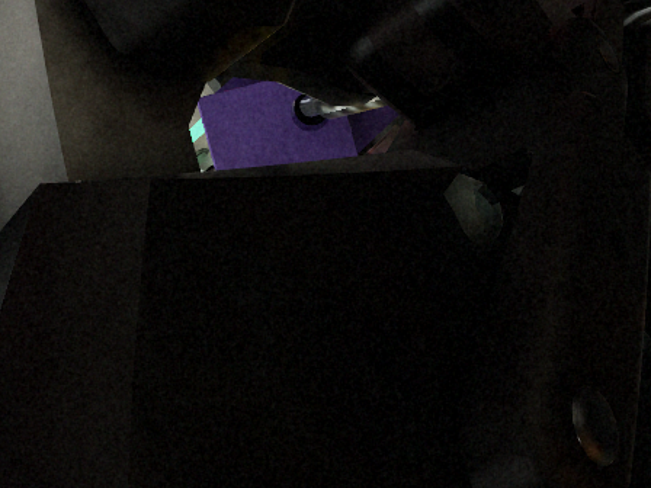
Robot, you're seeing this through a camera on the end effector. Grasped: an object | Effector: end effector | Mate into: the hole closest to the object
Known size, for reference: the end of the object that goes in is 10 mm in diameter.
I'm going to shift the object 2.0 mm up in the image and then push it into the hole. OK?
Not yet. That move goes the wrong way. Swing the object's back end 25.2° left and 8.7° down in the image, pivoting on its leading end. Shift the object 2.0 mm down in the image. Then slide it straight in.
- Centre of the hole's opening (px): (310, 111)
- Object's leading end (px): (309, 106)
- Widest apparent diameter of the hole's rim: 40 px
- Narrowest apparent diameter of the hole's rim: 39 px
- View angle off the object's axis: 25.4°
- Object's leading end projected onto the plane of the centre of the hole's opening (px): (310, 105)
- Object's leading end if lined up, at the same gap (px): (309, 113)
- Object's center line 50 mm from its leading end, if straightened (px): (306, 114)
